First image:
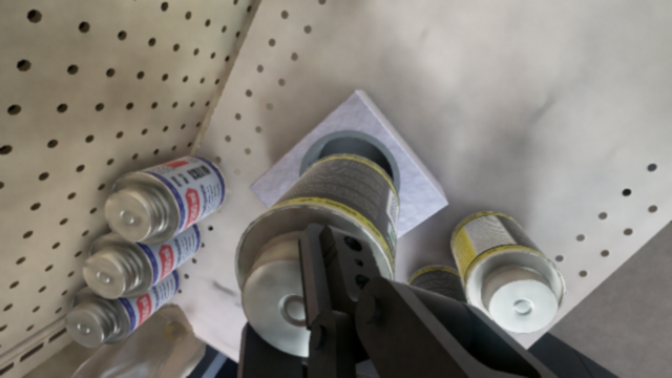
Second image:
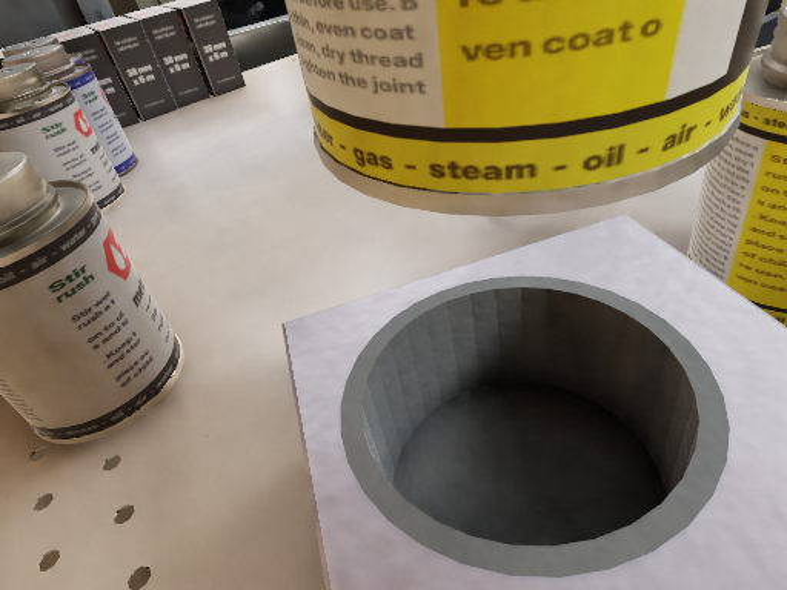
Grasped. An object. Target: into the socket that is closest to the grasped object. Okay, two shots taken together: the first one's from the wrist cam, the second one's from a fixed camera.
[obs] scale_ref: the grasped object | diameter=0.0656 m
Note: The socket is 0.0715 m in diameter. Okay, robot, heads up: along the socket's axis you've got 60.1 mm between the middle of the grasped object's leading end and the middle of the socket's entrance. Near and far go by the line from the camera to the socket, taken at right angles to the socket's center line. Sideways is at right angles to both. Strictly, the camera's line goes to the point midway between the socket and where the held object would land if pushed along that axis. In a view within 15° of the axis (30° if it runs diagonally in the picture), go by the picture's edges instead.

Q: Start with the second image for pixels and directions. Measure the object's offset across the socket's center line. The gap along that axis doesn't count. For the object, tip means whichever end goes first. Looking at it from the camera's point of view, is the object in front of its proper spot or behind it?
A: behind

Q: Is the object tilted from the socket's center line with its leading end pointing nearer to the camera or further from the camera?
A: Further

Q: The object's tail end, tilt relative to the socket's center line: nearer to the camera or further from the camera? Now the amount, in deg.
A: 1.7 deg nearer

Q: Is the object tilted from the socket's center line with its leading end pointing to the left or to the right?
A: Left

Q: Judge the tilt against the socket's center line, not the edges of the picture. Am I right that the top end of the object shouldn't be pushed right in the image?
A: Yes
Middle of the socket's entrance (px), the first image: [348, 181]
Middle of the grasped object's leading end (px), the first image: [346, 205]
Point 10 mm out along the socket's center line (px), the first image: [346, 185]
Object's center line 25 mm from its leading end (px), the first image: [338, 222]
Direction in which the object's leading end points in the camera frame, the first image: [0.21, -0.33, 0.92]
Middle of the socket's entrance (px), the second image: [517, 386]
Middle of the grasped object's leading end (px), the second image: [509, 109]
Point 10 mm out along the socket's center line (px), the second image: [515, 355]
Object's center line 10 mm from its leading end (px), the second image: [509, 45]
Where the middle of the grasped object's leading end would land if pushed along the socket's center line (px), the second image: [519, 359]
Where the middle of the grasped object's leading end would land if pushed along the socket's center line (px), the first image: [358, 180]

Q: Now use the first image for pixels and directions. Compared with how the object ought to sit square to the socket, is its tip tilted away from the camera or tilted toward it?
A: Toward it

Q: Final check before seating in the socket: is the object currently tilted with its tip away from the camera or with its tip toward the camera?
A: It is tilted with its tip 3.1° toward the camera.
